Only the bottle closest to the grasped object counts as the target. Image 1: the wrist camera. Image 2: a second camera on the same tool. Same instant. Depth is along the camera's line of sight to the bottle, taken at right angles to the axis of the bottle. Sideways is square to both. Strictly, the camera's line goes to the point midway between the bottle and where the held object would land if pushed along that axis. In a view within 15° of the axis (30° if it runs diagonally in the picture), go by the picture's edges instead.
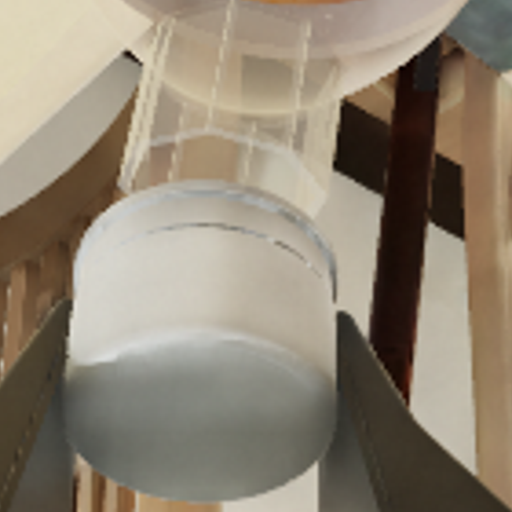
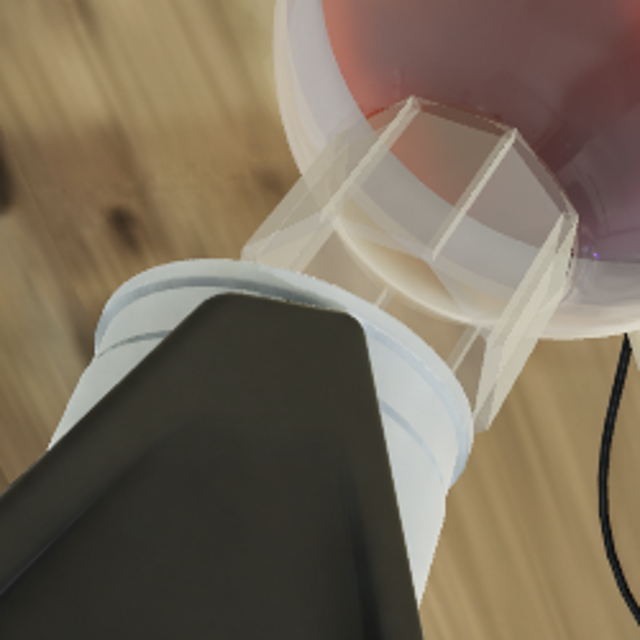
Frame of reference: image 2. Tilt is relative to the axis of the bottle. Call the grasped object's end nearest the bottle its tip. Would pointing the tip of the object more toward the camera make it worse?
Yes
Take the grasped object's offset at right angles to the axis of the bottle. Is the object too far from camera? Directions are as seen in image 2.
No
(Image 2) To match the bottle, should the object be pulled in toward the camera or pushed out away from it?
Pushed out
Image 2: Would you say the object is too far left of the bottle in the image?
Yes
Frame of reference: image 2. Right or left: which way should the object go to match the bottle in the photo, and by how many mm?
Right, 3.1 mm
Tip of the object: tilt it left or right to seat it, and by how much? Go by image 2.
Right by 13.3°
